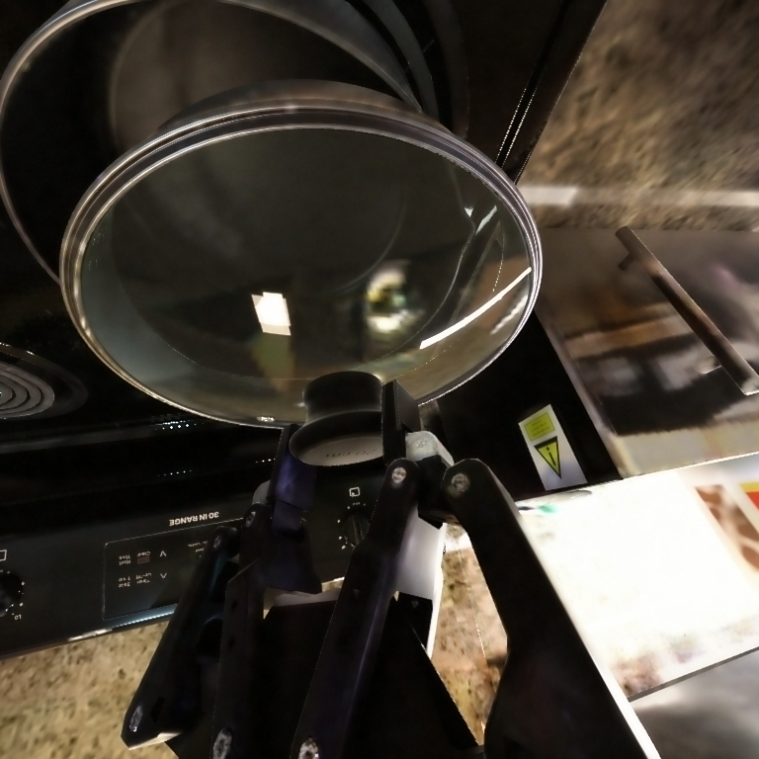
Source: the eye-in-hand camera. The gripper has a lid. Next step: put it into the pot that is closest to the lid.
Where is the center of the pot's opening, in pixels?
[287, 290]
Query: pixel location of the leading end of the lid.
[333, 314]
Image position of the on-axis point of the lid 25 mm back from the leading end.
[338, 348]
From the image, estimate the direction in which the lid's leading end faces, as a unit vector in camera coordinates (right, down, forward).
[-0.17, -0.87, 0.47]
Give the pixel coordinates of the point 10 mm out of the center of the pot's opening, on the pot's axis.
[287, 303]
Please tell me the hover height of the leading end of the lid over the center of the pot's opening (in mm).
12.3
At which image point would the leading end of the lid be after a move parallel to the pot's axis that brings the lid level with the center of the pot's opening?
[331, 298]
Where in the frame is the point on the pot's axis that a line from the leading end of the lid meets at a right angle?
[288, 306]
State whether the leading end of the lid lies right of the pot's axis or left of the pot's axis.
Right
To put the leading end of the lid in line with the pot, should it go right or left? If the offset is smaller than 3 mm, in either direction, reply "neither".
Left
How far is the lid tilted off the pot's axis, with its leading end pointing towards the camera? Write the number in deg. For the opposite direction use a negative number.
-0.6
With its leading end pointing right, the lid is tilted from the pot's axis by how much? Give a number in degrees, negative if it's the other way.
0.6
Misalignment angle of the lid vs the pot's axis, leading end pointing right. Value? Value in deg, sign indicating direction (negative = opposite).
0.6
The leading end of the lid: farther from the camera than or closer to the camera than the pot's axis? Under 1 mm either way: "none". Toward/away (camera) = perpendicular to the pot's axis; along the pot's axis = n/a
Farther
